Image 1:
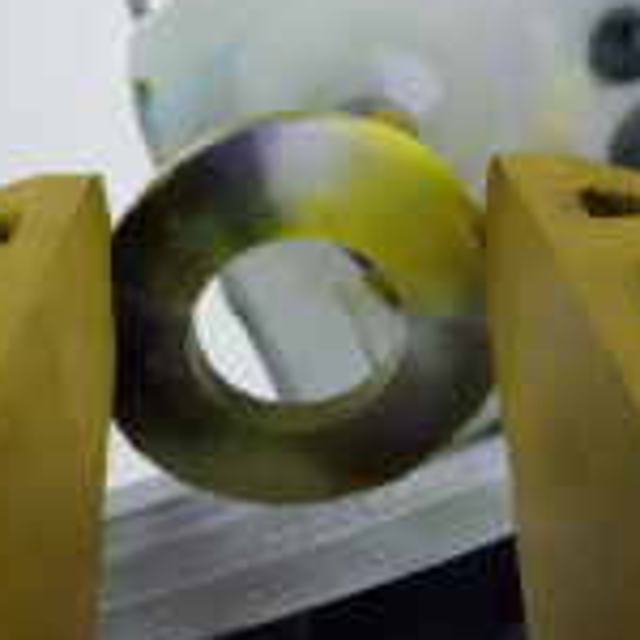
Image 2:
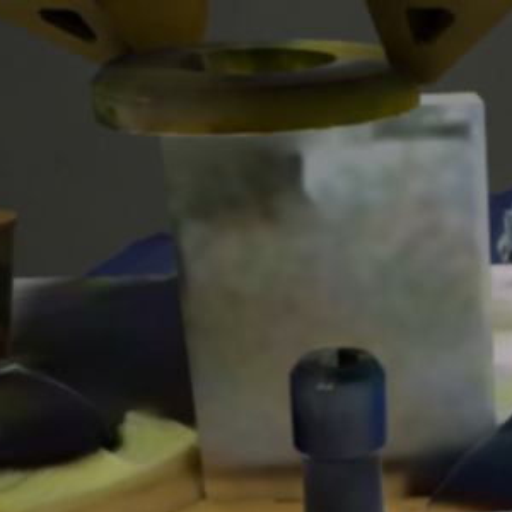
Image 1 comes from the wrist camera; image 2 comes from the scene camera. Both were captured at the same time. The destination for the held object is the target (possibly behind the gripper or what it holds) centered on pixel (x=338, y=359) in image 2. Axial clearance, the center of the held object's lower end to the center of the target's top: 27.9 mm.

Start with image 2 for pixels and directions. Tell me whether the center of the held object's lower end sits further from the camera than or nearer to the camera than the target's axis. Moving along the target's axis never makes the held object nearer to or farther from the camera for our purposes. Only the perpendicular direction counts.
further

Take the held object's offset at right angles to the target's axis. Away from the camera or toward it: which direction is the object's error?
Away from the camera.

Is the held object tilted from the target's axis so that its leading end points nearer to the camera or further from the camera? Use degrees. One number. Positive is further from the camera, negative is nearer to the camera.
2

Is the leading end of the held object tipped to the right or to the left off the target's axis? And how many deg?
right, 1°

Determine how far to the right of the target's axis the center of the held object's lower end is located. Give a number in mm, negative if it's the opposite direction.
-7.8
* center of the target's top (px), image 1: (386, 229)
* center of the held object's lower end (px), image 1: (293, 310)
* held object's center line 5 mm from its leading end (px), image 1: (293, 335)
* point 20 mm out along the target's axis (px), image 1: (400, 298)
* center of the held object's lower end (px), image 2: (258, 110)
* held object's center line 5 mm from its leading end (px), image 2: (255, 64)
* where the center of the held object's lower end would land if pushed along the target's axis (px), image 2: (271, 346)
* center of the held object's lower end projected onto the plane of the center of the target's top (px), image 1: (295, 210)
